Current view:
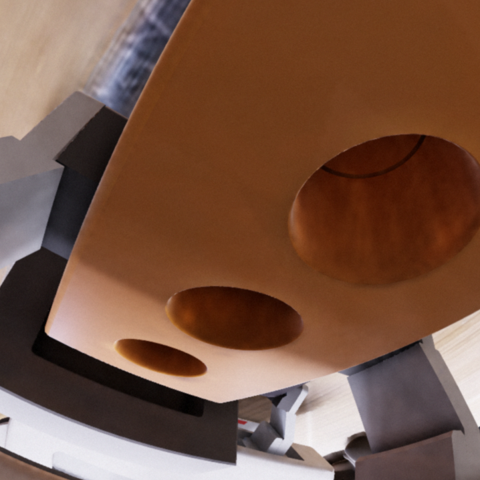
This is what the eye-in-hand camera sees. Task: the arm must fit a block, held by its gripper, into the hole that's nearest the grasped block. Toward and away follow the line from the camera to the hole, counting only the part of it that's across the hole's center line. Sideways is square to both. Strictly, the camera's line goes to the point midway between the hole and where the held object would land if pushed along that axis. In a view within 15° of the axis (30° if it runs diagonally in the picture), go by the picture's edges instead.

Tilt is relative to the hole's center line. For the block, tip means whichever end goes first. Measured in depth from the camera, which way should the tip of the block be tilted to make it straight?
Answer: Toward the camera

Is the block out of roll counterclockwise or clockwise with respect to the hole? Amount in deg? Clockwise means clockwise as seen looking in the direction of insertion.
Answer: Clockwise, 1°

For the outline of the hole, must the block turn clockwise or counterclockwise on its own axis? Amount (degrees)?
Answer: Counterclockwise, 1°
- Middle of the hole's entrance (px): [134, 335]
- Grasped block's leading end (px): [154, 315]
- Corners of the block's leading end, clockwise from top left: [97, 225], [239, 295], [220, 404], [42, 334]
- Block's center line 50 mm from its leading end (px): [255, 230]
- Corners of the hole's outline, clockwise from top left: [76, 252], [211, 318], [202, 418], [29, 351]
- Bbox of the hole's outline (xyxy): [29, 252, 211, 418]
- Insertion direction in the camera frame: [-0.54, 0.69, 0.48]
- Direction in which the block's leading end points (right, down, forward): [-0.49, 0.59, 0.64]
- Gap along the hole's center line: 15 mm
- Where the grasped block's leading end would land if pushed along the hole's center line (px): [134, 335]
